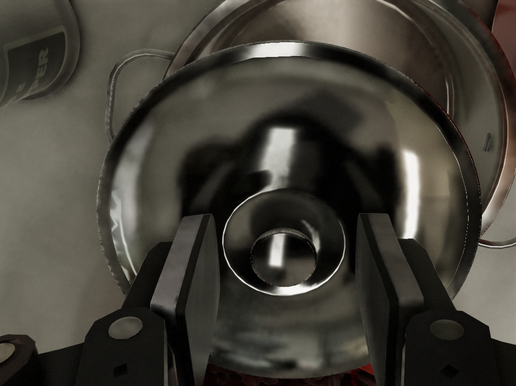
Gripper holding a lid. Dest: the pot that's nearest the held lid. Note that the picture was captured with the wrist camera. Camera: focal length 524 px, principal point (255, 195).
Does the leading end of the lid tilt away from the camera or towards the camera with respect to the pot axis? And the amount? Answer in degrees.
0°

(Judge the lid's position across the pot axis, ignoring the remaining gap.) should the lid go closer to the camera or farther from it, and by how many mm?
closer to the camera, 11.2 mm

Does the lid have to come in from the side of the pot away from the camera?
Yes

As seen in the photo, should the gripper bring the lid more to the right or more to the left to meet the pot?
It should bring it more to the right.
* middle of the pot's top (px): (330, 158)
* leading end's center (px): (284, 234)
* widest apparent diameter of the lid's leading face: 384 px
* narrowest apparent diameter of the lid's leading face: 336 px
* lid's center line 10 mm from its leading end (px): (283, 255)
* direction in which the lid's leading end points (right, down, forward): [0.07, -0.43, 0.90]
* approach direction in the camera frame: [0.09, -0.44, 0.90]
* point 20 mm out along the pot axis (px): (333, 189)
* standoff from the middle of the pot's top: 21.8 mm
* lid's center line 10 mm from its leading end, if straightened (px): (282, 256)
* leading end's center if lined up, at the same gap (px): (333, 193)
